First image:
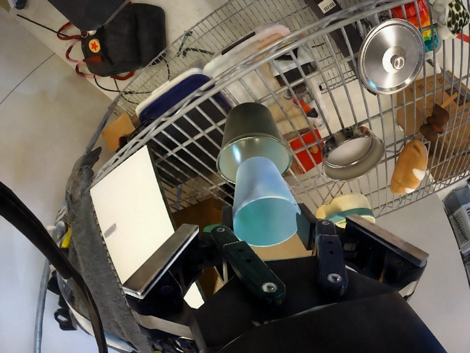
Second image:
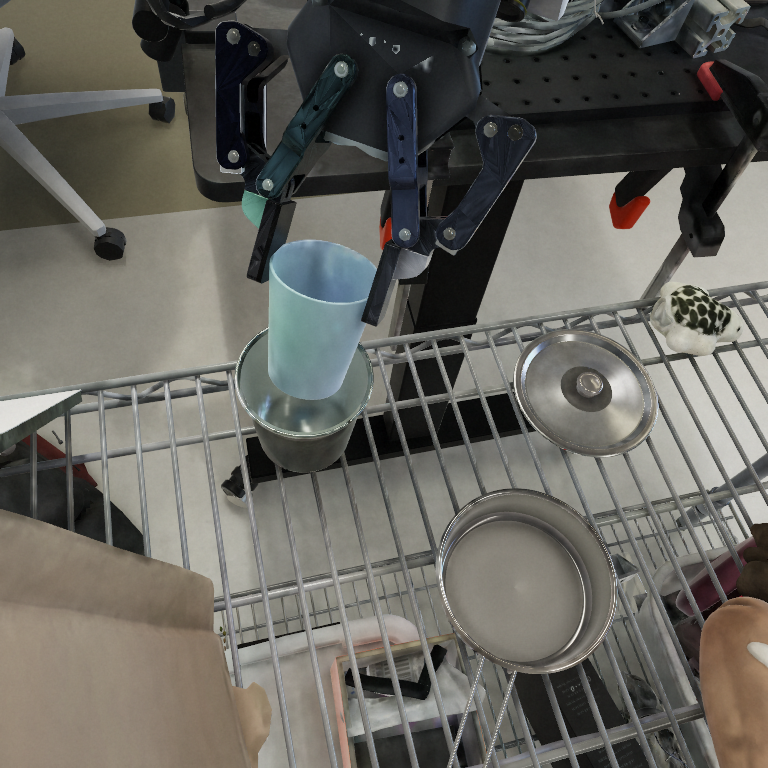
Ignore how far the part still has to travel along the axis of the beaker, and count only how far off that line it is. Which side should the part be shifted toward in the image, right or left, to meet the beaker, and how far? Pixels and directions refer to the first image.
Left, 1.5 mm
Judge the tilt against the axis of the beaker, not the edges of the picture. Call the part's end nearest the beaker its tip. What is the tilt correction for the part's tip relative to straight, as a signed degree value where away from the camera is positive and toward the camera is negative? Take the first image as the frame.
-20°
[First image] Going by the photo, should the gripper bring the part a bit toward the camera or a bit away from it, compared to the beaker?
A bit toward the camera, 4.6 mm.
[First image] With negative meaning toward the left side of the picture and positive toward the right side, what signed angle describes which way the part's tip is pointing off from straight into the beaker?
-3°
